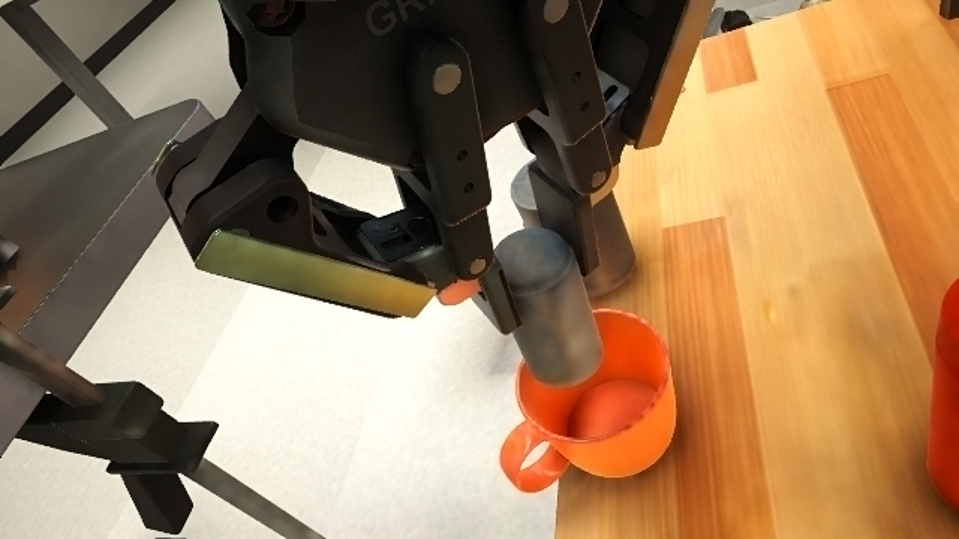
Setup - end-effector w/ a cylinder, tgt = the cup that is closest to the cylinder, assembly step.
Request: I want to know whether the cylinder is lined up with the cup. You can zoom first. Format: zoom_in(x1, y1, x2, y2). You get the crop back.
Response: zoom_in(410, 190, 750, 530)
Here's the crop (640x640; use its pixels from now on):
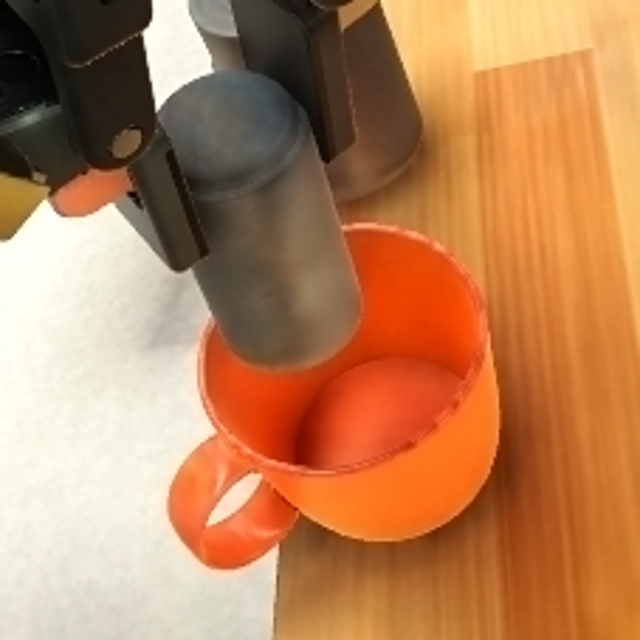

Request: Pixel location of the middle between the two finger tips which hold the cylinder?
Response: [233, 171]

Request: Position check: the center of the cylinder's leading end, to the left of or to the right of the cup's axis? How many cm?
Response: 0.49 cm left

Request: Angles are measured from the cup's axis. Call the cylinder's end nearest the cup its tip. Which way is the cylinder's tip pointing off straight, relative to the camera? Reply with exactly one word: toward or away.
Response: away

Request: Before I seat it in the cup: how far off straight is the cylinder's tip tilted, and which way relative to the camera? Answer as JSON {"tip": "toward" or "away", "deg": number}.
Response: {"tip": "away", "deg": 5}

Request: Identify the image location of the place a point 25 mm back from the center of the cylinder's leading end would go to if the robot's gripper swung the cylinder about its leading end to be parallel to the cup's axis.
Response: [246, 231]

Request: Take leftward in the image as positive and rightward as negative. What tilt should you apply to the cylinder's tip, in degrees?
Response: -5°

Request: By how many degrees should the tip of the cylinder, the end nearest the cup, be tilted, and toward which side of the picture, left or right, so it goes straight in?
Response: 5° to the right

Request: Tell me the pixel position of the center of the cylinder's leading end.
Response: [290, 311]

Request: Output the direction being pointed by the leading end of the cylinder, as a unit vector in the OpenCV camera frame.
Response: [0.30, 0.65, 0.70]

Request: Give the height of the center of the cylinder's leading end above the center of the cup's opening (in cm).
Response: 0.93

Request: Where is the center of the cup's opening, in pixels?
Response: [334, 339]

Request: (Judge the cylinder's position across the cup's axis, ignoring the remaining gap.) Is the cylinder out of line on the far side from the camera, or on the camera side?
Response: On the far side from the camera, 3.6 mm.

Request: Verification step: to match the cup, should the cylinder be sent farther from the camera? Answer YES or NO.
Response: NO

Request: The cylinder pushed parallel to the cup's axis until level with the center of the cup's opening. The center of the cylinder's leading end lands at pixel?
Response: [305, 338]

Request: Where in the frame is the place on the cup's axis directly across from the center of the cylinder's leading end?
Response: [320, 311]
